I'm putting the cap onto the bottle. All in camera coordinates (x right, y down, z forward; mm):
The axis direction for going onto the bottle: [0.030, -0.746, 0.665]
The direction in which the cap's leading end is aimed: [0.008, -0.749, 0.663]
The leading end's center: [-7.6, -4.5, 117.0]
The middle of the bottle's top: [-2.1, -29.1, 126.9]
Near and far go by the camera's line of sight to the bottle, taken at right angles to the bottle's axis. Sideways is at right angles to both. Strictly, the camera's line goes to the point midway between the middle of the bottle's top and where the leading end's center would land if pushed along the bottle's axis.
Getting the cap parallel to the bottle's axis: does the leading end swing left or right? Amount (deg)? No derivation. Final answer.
right, 1 degree

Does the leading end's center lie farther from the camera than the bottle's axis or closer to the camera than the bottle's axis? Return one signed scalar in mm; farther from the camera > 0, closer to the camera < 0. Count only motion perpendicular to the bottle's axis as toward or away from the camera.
9.5

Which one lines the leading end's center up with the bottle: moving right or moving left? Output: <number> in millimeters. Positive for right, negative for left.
3.9
